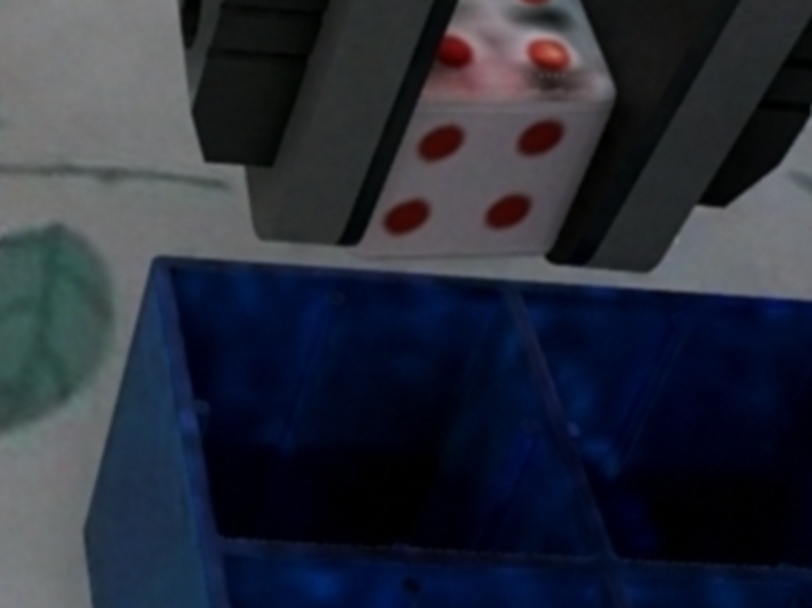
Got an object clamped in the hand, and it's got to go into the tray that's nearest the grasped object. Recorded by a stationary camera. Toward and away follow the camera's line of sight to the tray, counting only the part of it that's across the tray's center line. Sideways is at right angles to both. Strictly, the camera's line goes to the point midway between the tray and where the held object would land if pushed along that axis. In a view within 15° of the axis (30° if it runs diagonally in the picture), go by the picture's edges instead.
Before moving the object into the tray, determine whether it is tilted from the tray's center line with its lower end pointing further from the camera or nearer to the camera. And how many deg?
0.3° further
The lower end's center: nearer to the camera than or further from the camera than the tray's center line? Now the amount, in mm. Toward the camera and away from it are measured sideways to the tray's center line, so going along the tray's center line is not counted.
4 mm further
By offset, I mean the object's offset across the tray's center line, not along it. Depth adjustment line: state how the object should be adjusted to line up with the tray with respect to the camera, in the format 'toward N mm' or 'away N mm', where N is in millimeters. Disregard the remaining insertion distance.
toward 4 mm
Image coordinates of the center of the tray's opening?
(372, 403)
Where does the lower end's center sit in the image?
(427, 197)
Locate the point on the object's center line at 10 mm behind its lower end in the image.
(464, 95)
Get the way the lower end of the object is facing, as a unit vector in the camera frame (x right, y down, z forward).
[-0.13, 0.75, 0.65]
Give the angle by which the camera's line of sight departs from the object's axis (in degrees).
51.8
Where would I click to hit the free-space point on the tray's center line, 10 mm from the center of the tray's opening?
(405, 313)
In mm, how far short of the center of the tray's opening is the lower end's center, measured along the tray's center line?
18 mm
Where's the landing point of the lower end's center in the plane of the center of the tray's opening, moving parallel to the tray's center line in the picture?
(368, 363)
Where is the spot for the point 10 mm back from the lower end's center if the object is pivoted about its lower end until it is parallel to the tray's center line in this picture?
(463, 94)
